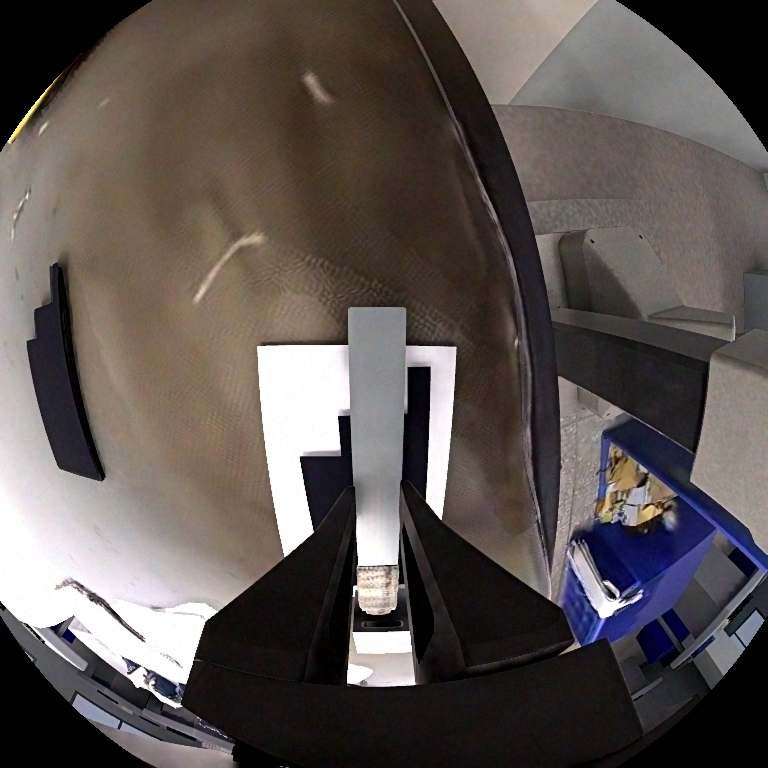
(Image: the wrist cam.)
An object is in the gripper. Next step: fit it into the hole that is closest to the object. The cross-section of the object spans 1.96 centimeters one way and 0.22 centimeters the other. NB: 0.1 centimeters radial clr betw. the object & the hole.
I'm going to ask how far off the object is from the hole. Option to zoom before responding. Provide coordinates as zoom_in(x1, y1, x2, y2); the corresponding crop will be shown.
zoom_in(300, 540, 430, 670)
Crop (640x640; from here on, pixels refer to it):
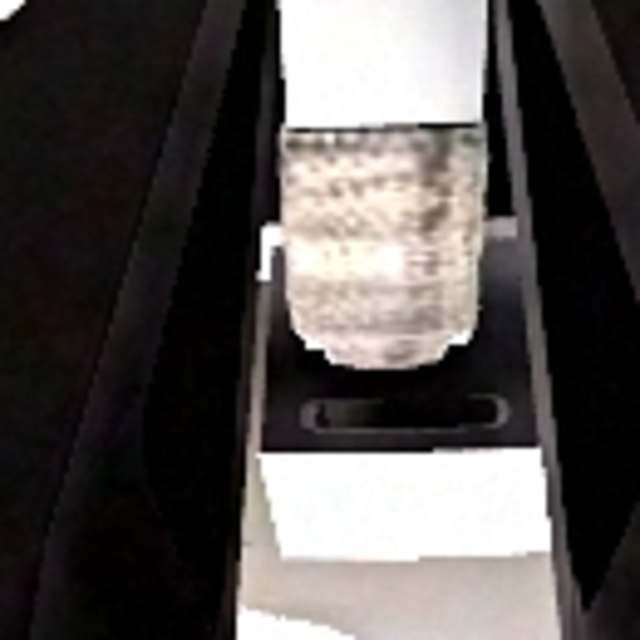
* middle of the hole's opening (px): (405, 414)
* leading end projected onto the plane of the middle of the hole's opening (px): (390, 427)
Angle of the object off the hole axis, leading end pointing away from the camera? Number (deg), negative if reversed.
0
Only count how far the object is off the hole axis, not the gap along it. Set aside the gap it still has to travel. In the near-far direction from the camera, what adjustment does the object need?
Move it farther from the camera.
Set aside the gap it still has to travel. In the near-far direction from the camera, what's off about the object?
It's too near the camera.
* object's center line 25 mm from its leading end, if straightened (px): (376, 237)
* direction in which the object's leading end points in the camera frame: [-0.01, 0.96, 0.29]
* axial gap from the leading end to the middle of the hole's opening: 16.3 mm
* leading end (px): (385, 361)
